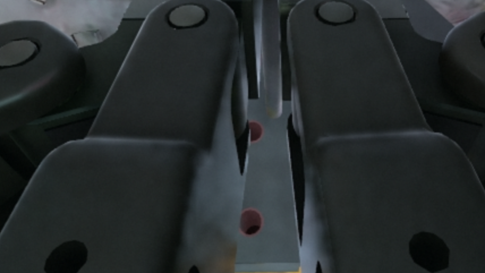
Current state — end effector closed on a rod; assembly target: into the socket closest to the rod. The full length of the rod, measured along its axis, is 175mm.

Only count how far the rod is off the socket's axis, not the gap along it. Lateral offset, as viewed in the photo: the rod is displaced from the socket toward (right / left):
Right

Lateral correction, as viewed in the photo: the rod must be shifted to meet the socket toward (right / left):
Left

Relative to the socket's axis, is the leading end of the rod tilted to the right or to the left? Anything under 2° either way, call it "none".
none

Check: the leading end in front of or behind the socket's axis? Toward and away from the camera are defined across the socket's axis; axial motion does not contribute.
behind

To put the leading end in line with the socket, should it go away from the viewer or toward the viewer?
toward

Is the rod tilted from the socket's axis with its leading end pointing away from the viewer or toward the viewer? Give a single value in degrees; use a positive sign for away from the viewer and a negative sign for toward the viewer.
-1

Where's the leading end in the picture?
[274, 112]

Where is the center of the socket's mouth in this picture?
[252, 131]

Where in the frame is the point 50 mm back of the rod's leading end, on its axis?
[271, 30]

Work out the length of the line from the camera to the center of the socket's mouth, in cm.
16.2 cm

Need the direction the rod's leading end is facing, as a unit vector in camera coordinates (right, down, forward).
[0.01, 0.56, 0.83]

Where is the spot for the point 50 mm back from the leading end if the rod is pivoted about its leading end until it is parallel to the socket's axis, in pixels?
[270, 32]

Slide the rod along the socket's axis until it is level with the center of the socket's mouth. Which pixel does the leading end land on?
[274, 124]

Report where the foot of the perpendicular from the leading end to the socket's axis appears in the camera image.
[250, 119]
